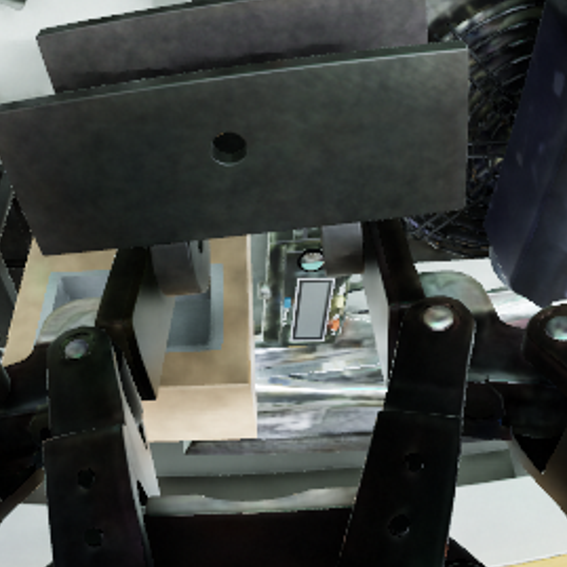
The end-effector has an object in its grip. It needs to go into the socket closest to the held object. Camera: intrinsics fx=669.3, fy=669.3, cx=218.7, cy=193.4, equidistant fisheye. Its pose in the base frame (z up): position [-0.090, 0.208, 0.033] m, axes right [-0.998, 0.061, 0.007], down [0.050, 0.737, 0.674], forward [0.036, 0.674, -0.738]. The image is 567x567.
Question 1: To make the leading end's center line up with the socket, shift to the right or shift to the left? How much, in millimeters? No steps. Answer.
34.1 mm left
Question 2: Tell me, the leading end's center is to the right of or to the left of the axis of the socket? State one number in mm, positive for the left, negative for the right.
-34.1
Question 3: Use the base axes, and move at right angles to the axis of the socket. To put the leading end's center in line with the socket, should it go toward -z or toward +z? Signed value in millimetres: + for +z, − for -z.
-14.0
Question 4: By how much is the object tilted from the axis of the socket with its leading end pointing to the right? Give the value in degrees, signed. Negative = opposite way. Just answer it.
4
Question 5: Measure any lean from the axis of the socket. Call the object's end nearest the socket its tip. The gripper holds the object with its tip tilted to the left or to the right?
The tip is tilted to the right.
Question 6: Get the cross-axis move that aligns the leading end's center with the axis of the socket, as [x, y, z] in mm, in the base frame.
[37.1, 1.3, -14.0]
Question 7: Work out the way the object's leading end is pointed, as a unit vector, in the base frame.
[-0.12, 0.99, 0.07]
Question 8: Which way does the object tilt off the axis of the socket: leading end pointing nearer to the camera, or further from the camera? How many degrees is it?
5° nearer
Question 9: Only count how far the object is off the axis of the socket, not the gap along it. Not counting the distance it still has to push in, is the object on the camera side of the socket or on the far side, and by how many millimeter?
On the camera side, 20.3 mm.
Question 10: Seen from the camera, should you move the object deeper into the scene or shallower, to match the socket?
Deeper
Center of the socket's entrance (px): (129, 309)
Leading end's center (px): (267, 271)
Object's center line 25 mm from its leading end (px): (249, 180)
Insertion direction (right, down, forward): [0.10, 0.73, 0.67]
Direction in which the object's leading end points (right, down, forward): [0.18, 0.77, 0.61]
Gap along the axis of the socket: 28.2 mm
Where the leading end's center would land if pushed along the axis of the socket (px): (271, 344)
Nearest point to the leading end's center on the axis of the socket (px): (106, 236)
